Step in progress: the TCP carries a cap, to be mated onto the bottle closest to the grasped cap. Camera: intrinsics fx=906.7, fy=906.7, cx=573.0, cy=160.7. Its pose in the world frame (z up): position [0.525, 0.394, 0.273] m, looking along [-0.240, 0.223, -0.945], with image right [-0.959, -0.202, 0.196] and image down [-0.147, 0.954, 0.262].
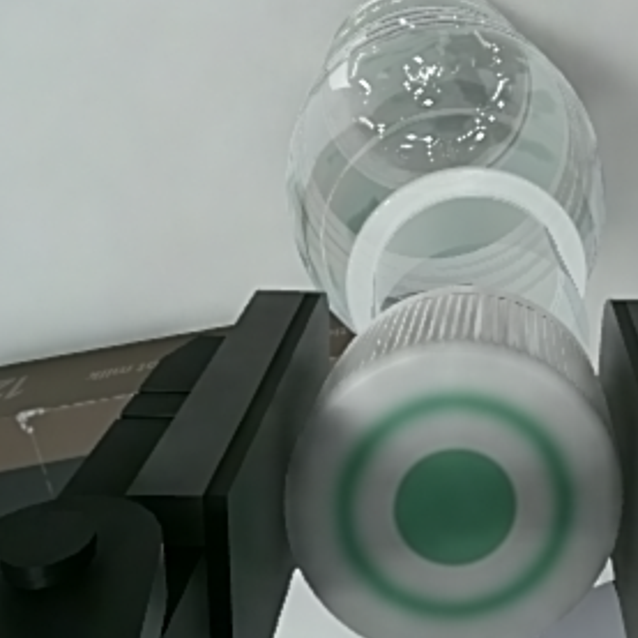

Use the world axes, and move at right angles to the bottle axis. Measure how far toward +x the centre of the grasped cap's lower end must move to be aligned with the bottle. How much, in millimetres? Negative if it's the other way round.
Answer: -1.6
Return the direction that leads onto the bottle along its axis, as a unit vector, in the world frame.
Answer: [0.00, 0.00, -1.00]
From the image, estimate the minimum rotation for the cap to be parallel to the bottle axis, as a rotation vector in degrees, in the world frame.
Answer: [-8, -9, 0]
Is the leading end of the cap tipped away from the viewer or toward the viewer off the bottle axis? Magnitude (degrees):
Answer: 10.0 degrees away
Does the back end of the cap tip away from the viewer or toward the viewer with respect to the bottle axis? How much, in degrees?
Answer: 10.0 degrees toward
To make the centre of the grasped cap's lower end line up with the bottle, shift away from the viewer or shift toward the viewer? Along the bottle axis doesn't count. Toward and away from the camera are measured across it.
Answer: Toward
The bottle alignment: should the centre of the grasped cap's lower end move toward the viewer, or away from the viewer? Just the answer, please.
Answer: Toward
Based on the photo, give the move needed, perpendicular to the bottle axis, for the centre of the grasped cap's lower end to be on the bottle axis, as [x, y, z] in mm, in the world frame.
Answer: [-1.6, -5.5, 0.0]
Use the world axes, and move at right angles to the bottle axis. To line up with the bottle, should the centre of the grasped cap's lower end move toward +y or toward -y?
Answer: -y
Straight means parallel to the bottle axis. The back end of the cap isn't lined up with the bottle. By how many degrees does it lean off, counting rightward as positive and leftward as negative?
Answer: -5.5°
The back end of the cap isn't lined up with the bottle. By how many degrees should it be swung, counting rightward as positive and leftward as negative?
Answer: +5.5°
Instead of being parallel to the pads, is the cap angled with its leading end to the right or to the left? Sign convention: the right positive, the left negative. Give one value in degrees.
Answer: 1.3
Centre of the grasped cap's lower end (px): [465, 419]
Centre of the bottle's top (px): [482, 345]
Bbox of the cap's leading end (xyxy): [325, 284, 601, 549]
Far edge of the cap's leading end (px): [487, 547]
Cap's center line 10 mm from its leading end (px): [461, 459]
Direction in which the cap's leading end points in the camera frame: [-0.08, -0.11, 0.99]
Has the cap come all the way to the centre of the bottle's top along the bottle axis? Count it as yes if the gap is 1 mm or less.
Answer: No
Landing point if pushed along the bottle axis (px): [460, 387]
